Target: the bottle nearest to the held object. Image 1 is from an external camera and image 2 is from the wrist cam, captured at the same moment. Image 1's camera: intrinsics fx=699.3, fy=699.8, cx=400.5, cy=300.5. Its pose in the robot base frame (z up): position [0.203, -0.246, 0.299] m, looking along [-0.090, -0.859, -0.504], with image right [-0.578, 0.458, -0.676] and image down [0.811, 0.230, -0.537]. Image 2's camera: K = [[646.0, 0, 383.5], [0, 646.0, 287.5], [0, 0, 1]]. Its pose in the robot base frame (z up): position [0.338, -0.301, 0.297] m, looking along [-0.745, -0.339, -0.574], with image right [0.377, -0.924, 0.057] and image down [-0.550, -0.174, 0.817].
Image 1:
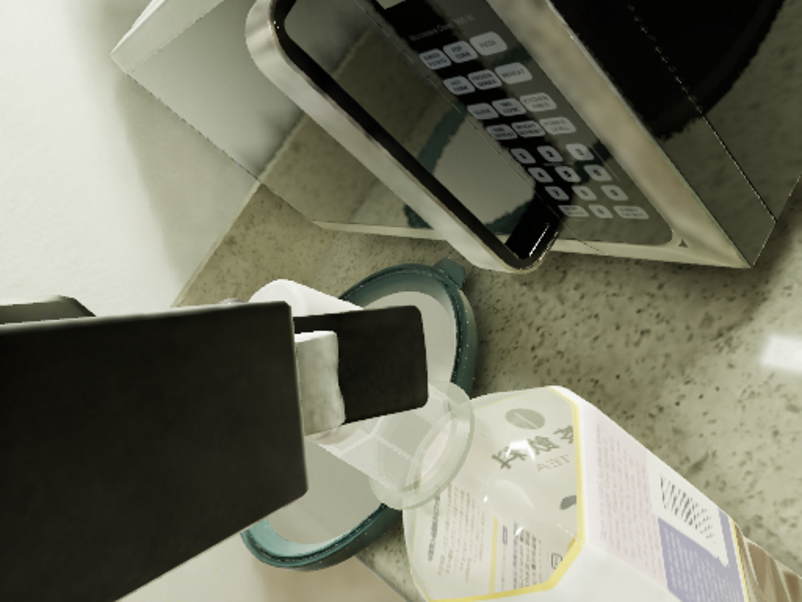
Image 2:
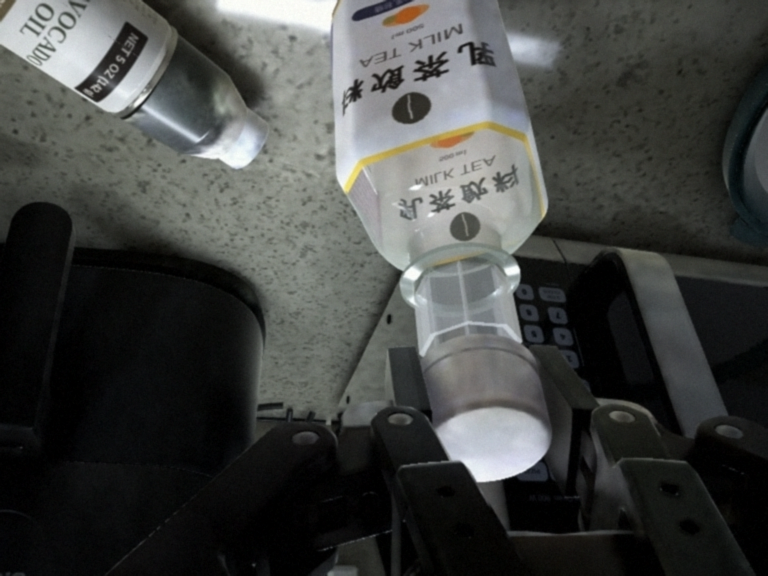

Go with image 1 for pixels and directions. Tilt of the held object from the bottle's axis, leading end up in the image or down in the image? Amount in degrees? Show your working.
Leading end at (341, 375)
10 mm back along its center line: (305, 362)
If it were straight, that would be at (307, 353)
The difference has a component of 9.6 px down in the image
At about 4.69 px/mm, that's 9.6 / 4.69 = 2.0 mm
Its back end leans asin(2.0 / 10) = 12° that way, so its leading end points up in the image
Answer: Up, 12°
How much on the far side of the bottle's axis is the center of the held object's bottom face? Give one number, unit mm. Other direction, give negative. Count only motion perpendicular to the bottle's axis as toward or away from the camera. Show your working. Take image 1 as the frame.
Image 1: leading end at (341, 375), bottle at (356, 401)
Image 2: leading end at (474, 375), bottle at (470, 348)
Let g be the gap along the axis, d the offset away from image 1's camera, and s the offset downward in image 1
s ≈ -2.9 mm
In image 1 it looks 6.1 mm out along the axis: 0.85 g + 0.53 d + 0.01 s = 6.1
In image 2 it looks 0.1 mm across the axis (right is positive): 0.87 d + 0.49 s = 0.1
Solving: g = 6.1 mm, d = 1.7 mm
Answer: 1.7
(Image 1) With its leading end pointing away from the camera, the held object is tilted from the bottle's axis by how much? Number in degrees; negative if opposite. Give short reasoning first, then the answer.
If it were straight, the held object would be seen about 60° from end-on
It's seen about 55° from end-on
Its back end leans 60 - 55 = 5° toward the camera, so its leading end points away from the camera
Answer: 5
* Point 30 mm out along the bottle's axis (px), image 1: (252, 333)
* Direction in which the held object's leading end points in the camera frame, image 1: [0.72, 0.34, 0.61]
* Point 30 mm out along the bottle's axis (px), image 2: (487, 460)
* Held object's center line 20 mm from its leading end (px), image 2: (485, 440)
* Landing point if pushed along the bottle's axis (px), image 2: (471, 354)
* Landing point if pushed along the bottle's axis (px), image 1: (360, 388)
